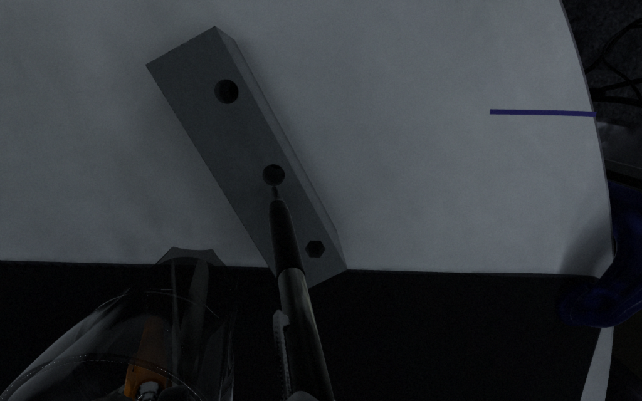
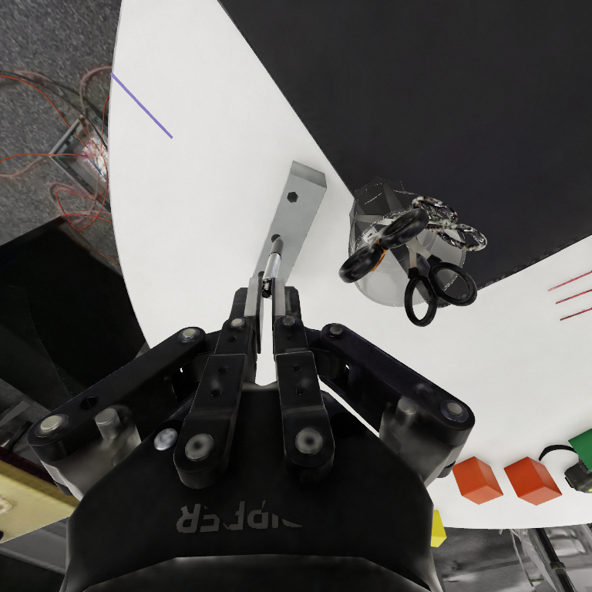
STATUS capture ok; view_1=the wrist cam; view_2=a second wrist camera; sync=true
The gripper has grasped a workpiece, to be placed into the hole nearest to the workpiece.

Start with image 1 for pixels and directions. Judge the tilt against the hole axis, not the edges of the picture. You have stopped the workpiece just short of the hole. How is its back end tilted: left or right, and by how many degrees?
Right, 7°

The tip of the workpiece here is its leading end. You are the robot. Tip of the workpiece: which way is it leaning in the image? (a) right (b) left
b

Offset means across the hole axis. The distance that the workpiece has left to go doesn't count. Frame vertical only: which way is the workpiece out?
Toward the bottom

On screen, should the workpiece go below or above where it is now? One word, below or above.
above

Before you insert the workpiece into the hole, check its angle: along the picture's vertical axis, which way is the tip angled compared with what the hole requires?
Up

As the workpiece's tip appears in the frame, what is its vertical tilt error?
Tip tilted up

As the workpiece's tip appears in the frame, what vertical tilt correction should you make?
Tip tilted down
